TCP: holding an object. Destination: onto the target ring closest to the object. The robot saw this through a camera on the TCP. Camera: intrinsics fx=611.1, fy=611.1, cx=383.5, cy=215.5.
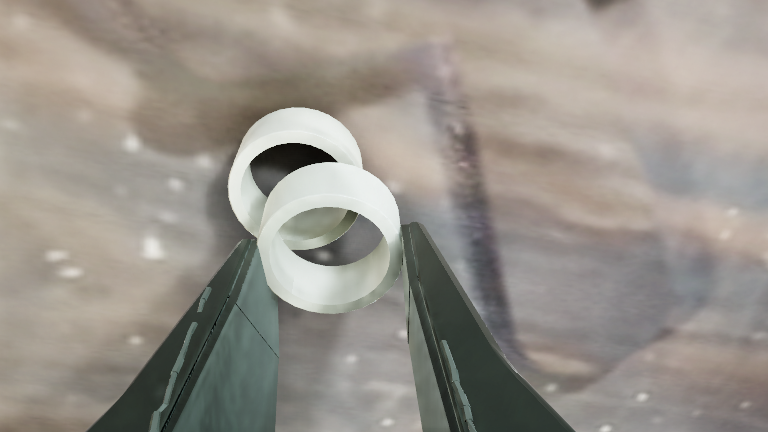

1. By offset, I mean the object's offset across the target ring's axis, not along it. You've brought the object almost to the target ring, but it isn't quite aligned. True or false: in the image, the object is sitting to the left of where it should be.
False
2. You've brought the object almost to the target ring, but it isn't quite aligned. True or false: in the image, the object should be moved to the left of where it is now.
True
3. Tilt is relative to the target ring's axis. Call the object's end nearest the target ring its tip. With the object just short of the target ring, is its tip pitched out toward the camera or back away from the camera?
Out toward the camera
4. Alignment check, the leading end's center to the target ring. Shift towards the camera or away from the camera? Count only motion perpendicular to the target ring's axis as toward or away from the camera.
Towards
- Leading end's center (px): (331,222)
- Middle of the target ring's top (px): (296,193)
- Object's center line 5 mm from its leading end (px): (330,239)
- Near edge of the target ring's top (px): (301,130)
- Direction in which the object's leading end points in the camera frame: [-0.04, -0.53, 0.85]
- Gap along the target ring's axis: 2.6 mm
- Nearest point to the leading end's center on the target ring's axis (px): (295,201)
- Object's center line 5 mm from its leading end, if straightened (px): (331,238)
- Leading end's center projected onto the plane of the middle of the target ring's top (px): (332,214)
